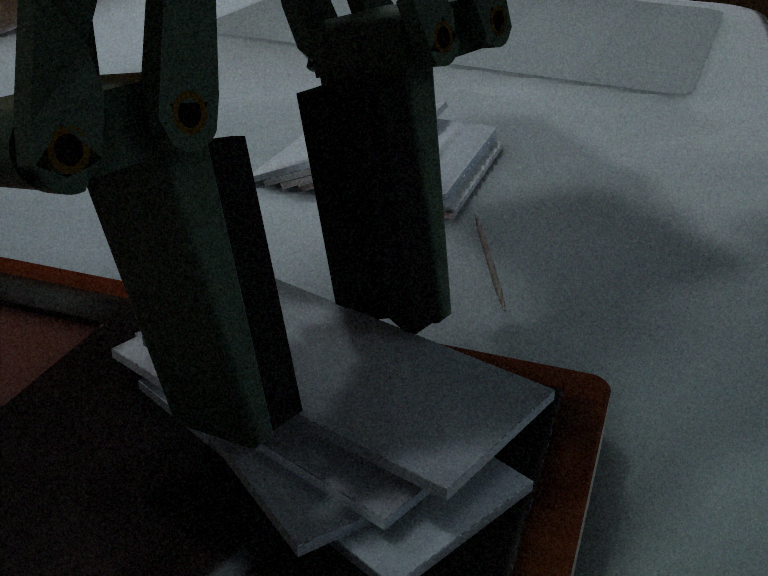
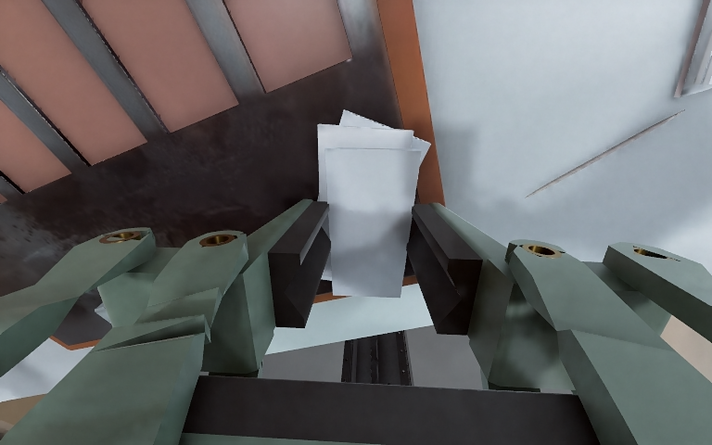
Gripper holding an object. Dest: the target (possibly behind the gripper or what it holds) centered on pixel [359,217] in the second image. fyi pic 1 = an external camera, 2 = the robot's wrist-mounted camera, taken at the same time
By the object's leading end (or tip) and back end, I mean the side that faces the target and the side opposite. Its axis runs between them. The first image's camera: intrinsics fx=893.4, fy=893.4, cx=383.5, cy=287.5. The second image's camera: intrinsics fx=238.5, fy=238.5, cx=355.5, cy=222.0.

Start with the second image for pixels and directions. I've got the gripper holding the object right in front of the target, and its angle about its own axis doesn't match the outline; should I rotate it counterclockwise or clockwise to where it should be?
Rotate it 3° clockwise.
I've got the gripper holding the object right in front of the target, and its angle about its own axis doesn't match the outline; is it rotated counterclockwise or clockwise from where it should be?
It's rotated 3° counterclockwise from where it should be.
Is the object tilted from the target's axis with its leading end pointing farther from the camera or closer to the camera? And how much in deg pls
1° farther
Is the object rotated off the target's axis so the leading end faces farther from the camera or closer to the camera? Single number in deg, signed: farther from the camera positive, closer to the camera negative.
1
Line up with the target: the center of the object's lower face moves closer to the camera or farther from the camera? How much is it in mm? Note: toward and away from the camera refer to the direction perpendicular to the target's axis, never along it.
6.5 mm closer
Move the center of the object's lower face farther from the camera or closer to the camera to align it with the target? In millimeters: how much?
6.5 mm closer
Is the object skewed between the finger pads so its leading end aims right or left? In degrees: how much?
Can't tell exactly from this view: probably between 14° left and 32° right. I'd look again from closer, or from another side.
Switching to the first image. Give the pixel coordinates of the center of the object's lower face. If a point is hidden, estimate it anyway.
x=339, y=371
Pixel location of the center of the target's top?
x=298, y=382
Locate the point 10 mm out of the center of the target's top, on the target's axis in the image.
x=297, y=338
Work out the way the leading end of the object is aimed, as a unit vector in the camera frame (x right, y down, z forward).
[0.00, 0.88, 0.47]
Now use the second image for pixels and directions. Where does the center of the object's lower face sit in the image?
x=369, y=233
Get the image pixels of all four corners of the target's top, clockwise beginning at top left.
x=316, y=124, x=415, y=130, x=388, y=281, x=320, y=276
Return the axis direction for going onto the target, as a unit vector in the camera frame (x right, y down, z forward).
[0.05, -0.52, 0.85]
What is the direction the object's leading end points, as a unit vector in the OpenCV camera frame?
[0.04, -0.50, 0.86]
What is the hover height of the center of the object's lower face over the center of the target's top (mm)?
2.9
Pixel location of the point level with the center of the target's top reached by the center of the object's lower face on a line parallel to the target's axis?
x=369, y=230
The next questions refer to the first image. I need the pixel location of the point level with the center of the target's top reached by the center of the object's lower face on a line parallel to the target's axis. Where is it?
x=339, y=383
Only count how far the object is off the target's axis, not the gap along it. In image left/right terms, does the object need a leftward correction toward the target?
Yes
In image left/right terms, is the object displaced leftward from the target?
No
